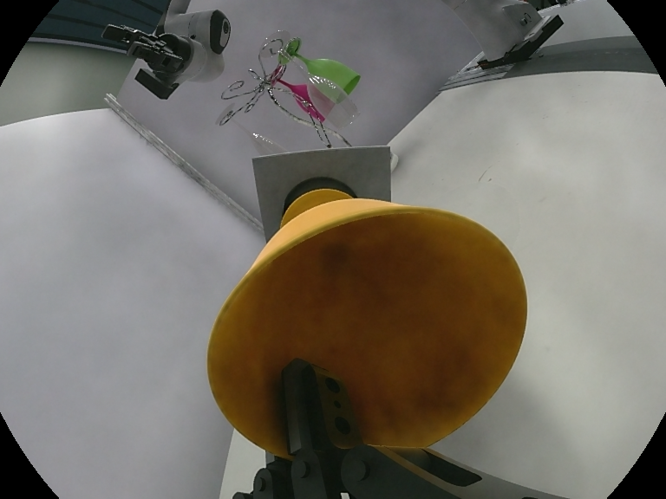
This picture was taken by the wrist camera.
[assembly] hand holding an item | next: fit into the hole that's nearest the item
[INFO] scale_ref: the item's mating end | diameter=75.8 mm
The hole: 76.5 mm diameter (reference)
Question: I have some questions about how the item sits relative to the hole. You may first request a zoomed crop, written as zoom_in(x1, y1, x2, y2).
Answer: zoom_in(90, 80, 500, 490)
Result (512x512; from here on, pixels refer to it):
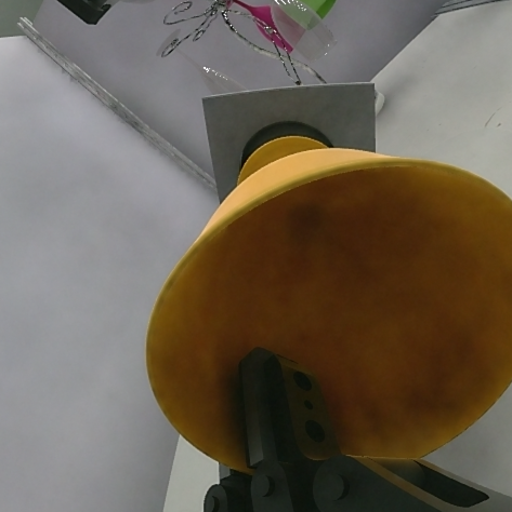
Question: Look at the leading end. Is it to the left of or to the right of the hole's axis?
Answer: right
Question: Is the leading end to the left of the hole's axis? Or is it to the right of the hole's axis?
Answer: right
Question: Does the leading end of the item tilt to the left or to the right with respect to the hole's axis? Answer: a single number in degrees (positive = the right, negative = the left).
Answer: -5
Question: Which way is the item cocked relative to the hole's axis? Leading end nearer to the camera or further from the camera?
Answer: further
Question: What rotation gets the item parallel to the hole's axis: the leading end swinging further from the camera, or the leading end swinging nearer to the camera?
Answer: nearer
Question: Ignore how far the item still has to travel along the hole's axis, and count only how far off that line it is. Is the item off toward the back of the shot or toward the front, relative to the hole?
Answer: Toward the back
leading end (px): [293, 193]
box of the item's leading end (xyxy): [237, 136, 349, 245]
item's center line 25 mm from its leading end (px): [297, 202]
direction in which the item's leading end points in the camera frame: [-0.12, -0.27, 0.96]
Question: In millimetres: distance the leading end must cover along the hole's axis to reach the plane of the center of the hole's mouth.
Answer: Can't tell exactly from this far: roughly 14 to 39 mm. A closer look would help.
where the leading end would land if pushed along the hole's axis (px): [294, 175]
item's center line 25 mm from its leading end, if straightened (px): [293, 209]
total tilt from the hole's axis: 12 degrees
